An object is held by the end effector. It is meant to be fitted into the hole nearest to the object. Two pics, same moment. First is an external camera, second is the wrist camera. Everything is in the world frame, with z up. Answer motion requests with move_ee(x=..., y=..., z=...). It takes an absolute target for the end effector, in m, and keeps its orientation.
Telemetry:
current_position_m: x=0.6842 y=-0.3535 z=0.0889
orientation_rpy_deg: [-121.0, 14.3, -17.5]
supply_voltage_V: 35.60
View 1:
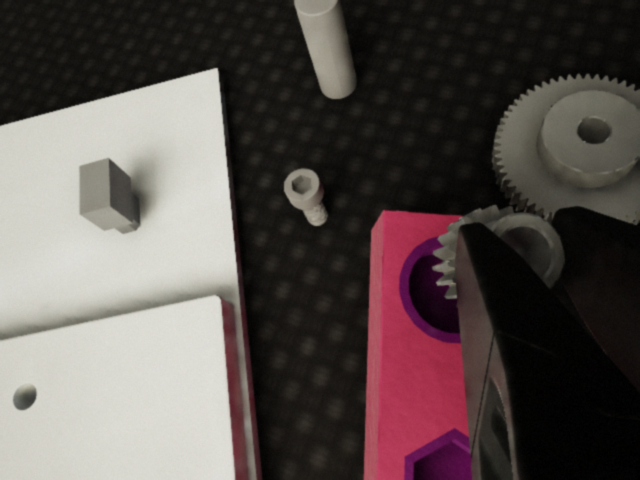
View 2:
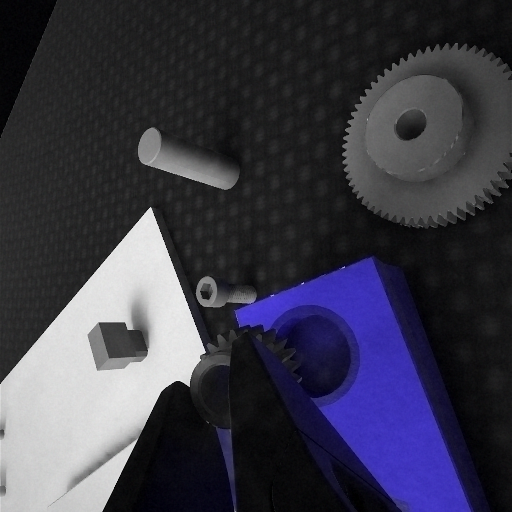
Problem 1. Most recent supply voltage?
35.60 V
